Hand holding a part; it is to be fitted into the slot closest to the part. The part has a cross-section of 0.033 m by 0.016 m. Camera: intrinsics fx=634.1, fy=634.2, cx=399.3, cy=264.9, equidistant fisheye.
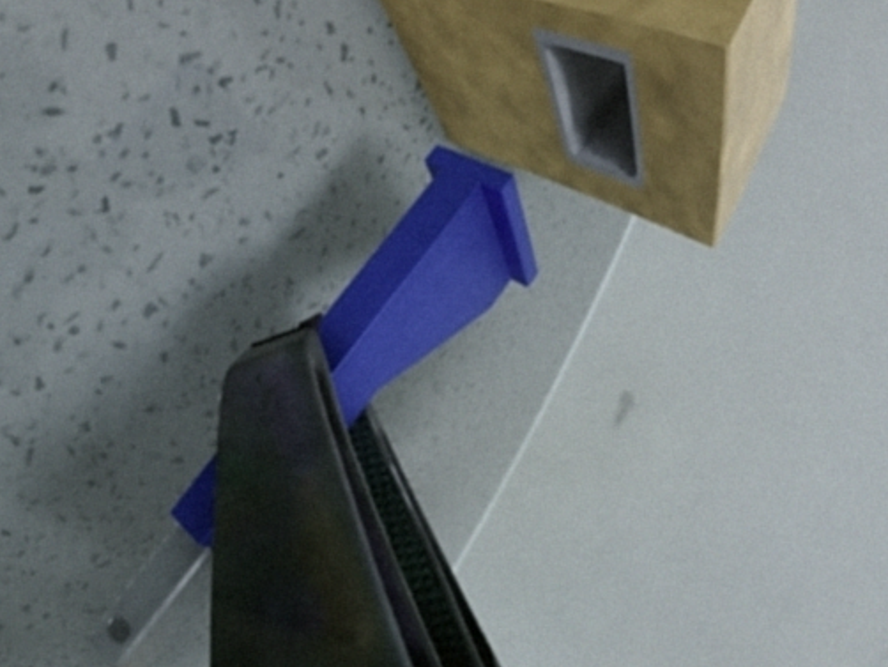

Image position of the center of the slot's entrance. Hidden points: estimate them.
(594, 114)

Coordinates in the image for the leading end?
(493, 215)

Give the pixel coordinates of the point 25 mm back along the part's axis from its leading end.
(413, 321)

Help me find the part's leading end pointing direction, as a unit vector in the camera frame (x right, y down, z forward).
[0.60, -0.76, 0.26]

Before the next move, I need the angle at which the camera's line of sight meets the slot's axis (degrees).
57

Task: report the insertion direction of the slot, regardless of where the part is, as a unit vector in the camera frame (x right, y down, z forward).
[0.58, -0.78, 0.21]

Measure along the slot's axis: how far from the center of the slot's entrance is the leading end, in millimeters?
28.5 mm

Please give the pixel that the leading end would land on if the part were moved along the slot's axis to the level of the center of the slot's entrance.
(568, 108)

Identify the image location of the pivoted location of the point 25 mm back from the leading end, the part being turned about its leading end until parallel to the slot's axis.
(414, 324)

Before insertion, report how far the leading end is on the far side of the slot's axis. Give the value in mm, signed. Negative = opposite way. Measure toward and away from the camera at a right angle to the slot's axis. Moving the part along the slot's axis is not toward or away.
3.5

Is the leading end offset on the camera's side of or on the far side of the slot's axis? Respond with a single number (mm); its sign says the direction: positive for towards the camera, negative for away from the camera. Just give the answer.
-3.5

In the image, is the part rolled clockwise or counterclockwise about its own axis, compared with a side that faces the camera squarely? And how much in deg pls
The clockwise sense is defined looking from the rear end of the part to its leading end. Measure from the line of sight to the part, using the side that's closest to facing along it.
29 deg counterclockwise

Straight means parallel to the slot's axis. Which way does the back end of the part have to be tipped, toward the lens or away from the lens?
Away from the lens

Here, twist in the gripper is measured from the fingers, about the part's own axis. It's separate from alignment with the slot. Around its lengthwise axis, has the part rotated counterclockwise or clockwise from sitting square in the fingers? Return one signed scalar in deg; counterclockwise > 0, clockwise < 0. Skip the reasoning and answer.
0
